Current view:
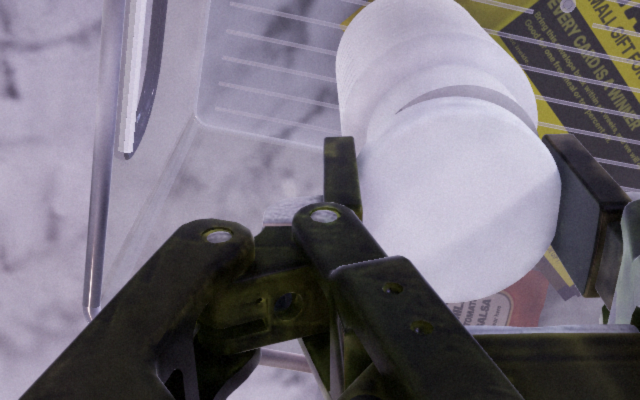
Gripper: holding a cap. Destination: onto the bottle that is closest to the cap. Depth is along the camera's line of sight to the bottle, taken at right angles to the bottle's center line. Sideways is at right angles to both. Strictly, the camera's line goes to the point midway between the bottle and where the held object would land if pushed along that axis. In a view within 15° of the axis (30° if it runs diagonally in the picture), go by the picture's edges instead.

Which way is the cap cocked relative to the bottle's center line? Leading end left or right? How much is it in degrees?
1° left

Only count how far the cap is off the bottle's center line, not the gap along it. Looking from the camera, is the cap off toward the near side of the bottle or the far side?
Far side

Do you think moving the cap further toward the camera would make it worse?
No

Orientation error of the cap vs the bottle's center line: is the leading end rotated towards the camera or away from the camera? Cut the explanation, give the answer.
Away
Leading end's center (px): [447, 193]
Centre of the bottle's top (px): [456, 166]
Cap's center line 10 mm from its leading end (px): [455, 210]
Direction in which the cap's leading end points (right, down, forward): [-0.01, -0.39, 0.92]
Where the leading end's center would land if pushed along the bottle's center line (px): [443, 181]
